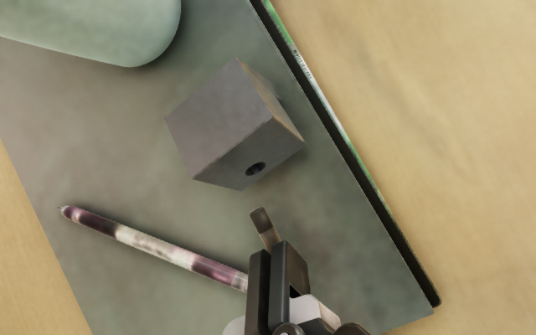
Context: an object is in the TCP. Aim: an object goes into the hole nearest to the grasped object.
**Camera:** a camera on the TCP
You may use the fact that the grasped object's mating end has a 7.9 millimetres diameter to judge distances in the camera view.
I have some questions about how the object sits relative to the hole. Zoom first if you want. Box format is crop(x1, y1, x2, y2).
crop(170, 130, 270, 230)
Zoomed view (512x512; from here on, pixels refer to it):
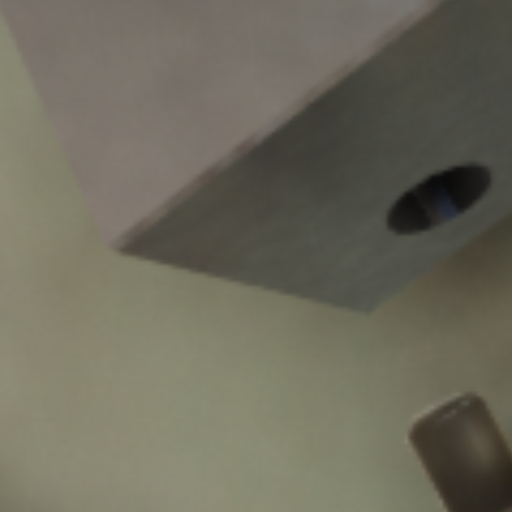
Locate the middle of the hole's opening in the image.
(439, 199)
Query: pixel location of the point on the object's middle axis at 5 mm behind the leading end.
(465, 455)
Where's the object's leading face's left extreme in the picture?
(400, 427)
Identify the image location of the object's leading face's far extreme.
(438, 400)
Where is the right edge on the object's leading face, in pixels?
(478, 385)
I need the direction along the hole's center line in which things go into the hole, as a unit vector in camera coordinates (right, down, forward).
[-0.46, -0.80, 0.39]
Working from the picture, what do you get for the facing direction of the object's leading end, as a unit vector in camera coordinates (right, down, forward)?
[-0.46, -0.89, -0.04]
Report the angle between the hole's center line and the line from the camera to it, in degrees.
66
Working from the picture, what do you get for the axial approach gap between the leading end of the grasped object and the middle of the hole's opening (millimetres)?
15
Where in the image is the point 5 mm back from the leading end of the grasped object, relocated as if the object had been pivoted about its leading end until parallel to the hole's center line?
(464, 454)
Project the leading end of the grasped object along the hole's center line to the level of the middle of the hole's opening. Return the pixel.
(367, 268)
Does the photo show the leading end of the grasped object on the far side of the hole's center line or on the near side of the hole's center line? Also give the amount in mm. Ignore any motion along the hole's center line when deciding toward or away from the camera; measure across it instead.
6 mm to the far side
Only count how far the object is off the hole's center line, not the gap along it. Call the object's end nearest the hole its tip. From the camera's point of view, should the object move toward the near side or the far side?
Toward the near side.
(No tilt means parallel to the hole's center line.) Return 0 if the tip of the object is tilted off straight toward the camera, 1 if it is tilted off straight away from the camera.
0
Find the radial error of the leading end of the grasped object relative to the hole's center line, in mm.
11
